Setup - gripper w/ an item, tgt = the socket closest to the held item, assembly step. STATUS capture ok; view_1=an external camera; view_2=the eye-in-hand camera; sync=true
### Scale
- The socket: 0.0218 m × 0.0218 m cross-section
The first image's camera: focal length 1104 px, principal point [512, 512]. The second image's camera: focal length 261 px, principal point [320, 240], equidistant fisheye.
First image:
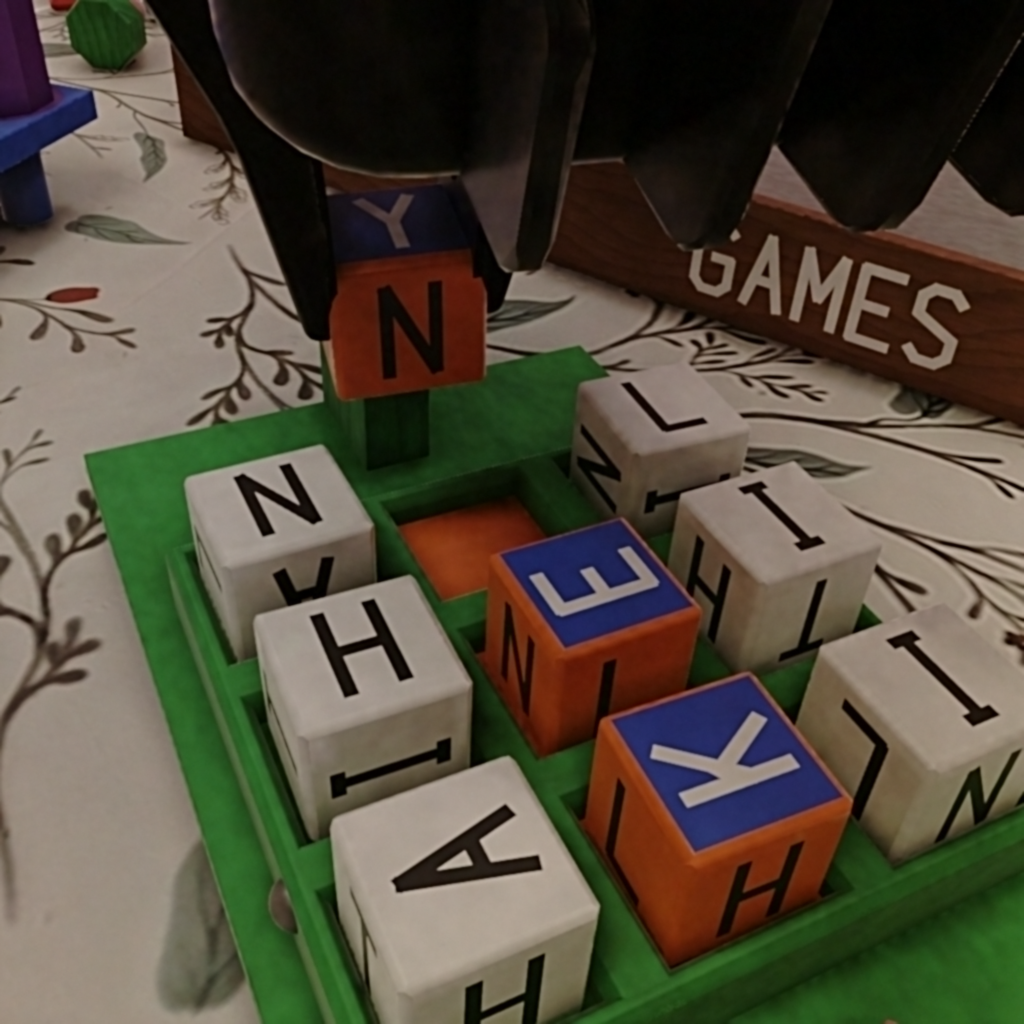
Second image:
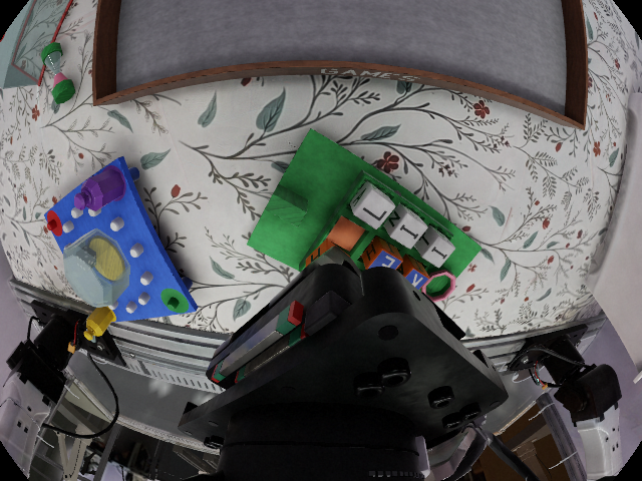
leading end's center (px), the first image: [399, 353]
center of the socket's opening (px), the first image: [482, 527]
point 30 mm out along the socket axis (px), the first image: [489, 355]
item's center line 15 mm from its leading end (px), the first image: [394, 256]
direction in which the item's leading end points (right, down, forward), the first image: [-0.03, 0.74, 0.67]
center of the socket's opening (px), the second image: [346, 236]
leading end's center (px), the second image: [327, 257]
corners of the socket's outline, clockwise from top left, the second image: [341, 215], [369, 231], [350, 256], [323, 241]
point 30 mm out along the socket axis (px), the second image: [351, 258]
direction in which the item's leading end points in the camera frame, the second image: [-0.02, -0.50, 0.86]
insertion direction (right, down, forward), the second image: [-0.01, -0.46, 0.89]
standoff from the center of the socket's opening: 26 mm
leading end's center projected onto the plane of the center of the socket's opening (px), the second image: [326, 238]
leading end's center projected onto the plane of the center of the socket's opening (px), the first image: [402, 498]
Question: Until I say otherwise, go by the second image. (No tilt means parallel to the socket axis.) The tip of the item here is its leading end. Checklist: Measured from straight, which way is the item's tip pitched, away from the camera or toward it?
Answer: The tip is pitched 3.1° toward the camera.
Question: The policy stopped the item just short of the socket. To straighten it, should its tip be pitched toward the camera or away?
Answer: Its tip should be pitched away from the camera.
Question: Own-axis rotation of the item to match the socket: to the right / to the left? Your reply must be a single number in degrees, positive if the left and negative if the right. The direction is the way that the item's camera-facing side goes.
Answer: 10.1
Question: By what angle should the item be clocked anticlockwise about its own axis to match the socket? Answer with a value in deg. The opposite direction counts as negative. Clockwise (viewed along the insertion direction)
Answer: 10.1
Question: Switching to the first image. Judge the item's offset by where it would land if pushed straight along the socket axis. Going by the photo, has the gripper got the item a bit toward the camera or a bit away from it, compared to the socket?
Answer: A bit away from the camera, 7 mm.
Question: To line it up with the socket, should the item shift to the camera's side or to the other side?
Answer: the camera's side
